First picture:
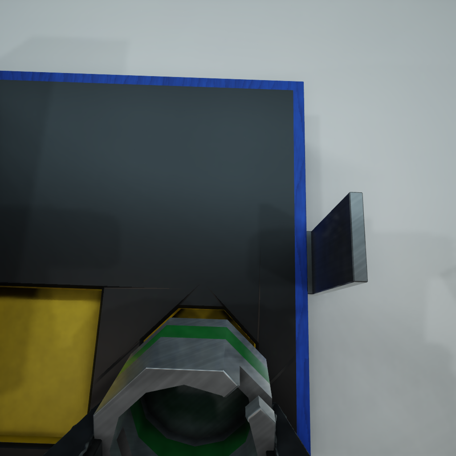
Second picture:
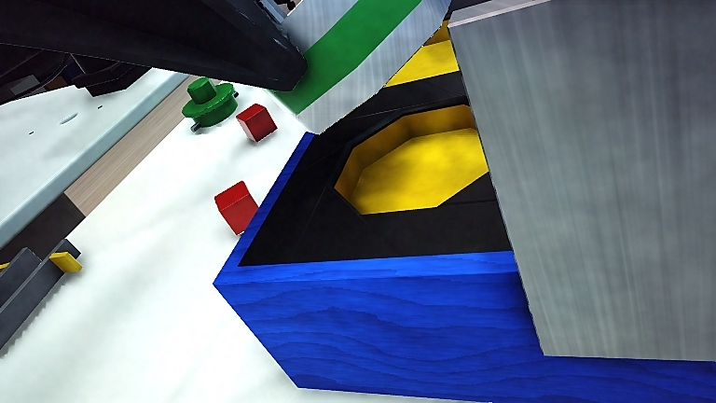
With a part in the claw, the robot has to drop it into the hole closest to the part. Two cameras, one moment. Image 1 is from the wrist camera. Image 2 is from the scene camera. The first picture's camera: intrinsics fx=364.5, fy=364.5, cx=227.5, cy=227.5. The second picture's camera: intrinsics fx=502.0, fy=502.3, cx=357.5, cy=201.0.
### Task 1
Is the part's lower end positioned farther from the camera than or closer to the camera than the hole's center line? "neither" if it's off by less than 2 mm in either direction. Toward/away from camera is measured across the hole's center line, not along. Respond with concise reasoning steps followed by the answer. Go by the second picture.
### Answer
Leading end at (374, 66), hole at (415, 149)
Gap along the axis ≈ 24.8 mm
Pushed straight in, it lands at (409, 154)
Its miss has a component of 2.9 px closer to the camera
Scale that way ≈ 2.07 px/mm
Offset = 2.9 / 2.07 = 1.4 mm
So: neither
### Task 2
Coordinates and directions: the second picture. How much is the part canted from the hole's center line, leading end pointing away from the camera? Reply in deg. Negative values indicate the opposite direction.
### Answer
-11
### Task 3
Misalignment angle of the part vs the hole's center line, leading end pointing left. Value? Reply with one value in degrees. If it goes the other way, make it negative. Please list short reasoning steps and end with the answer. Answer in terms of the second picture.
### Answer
Leading end at (374, 66)
10 mm back along its center line: (344, 32)
If it were straight, that would be at (358, 25)
The difference has a component of 15.5 px left
At about 4.68 px/mm, that's 15.5 / 4.68 = 3.3 mm
Its tail end leans asin(3.3 / 10) = 19° that way, so its leading end points right
So: -19
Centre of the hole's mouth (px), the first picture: (197, 367)
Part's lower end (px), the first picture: (197, 382)
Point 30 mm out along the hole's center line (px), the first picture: (190, 380)
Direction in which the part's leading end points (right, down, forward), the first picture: [0.03, -0.13, 0.99]
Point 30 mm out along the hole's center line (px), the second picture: (373, 40)
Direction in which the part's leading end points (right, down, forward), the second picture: [0.67, 0.66, 0.33]
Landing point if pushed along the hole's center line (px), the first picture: (202, 371)
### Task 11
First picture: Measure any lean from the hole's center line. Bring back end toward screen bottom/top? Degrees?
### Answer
Toward screen top, 22°
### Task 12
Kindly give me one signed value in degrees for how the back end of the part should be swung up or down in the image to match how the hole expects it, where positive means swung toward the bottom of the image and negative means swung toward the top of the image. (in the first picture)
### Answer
-22°
